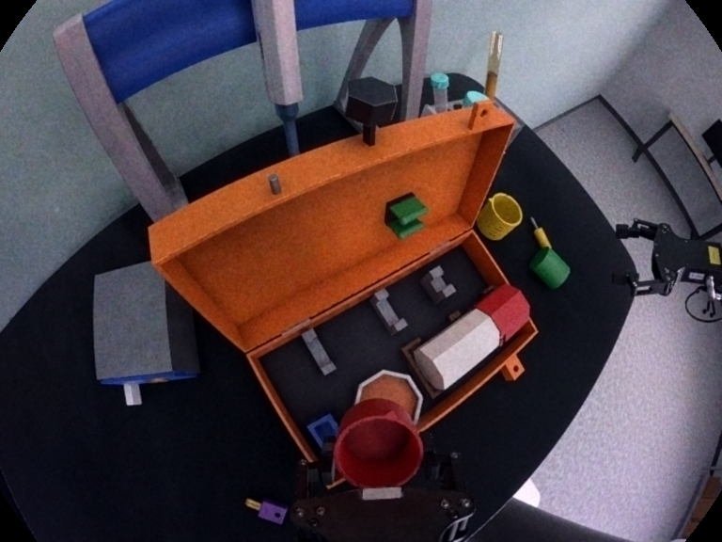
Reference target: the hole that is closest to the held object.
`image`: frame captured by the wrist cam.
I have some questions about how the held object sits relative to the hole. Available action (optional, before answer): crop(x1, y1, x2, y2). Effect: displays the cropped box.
crop(260, 310, 450, 500)
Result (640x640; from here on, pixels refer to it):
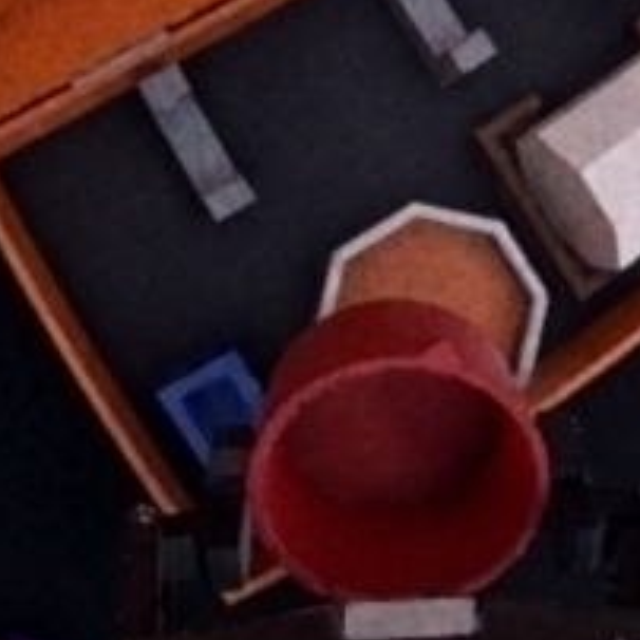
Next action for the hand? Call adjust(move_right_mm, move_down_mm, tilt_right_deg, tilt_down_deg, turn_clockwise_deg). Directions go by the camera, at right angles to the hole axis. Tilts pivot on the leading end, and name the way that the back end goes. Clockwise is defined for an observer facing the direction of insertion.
adjust(24.4, -14.3, 9, -10, 0)
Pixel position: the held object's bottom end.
(391, 412)
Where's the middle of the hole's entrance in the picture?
(433, 321)
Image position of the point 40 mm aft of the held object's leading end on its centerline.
(398, 487)
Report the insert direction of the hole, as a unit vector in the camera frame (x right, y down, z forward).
[-0.14, 0.34, 0.93]
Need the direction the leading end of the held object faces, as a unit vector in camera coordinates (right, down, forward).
[0.02, 0.17, 0.98]
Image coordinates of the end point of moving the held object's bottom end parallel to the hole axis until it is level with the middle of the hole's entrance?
(350, 371)
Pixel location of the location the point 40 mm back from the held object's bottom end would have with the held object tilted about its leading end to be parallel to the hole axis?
(432, 452)
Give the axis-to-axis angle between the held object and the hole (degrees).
14°
